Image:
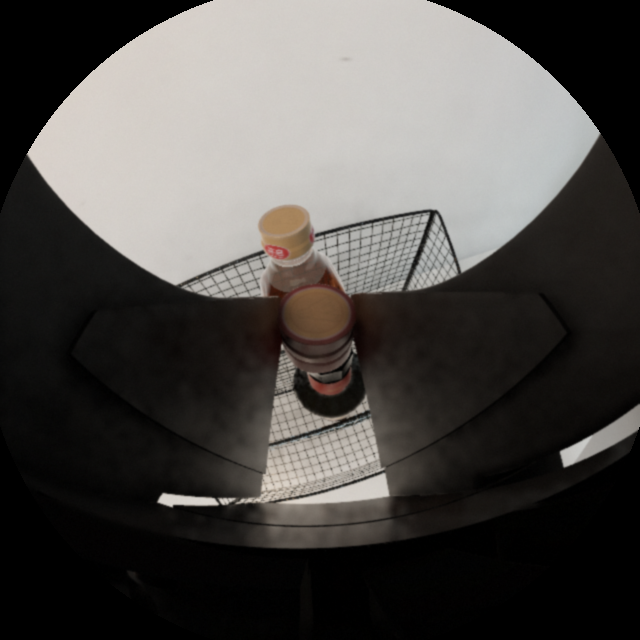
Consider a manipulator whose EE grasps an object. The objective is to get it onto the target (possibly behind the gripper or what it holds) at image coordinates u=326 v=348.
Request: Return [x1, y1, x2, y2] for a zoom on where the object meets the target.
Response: [250, 290, 370, 410]
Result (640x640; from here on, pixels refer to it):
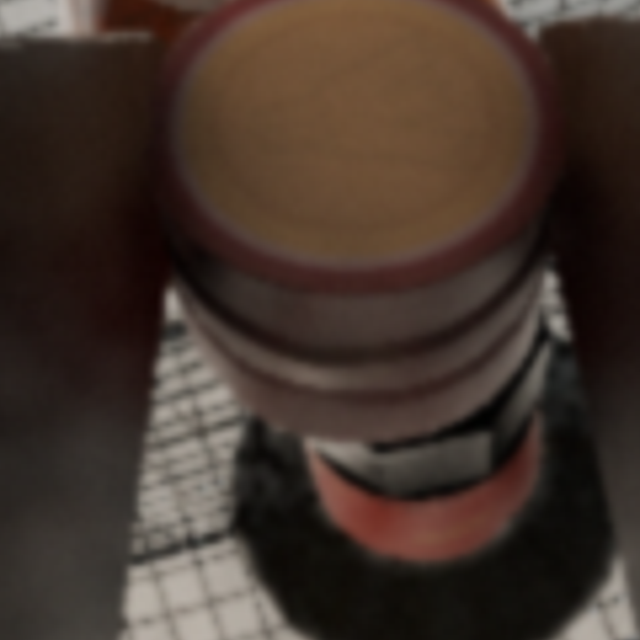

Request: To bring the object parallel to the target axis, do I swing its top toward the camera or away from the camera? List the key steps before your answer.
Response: If it were straight, the object would be seen about 21° from end-on
It's seen about 32° from end-on
Its top leans 32 - 21 = 11° away from the camera, so its lower end points toward the camera
So: toward

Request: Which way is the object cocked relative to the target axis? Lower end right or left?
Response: left

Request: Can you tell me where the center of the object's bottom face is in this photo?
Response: (362, 290)

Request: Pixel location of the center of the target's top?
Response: (405, 312)

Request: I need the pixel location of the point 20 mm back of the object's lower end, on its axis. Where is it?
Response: (354, 149)

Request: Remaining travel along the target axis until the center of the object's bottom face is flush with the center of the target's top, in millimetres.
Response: 5.3 mm

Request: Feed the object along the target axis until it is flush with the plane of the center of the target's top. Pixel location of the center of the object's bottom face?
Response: (367, 310)

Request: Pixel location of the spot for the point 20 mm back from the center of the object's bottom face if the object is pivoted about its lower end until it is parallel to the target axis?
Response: (338, 196)
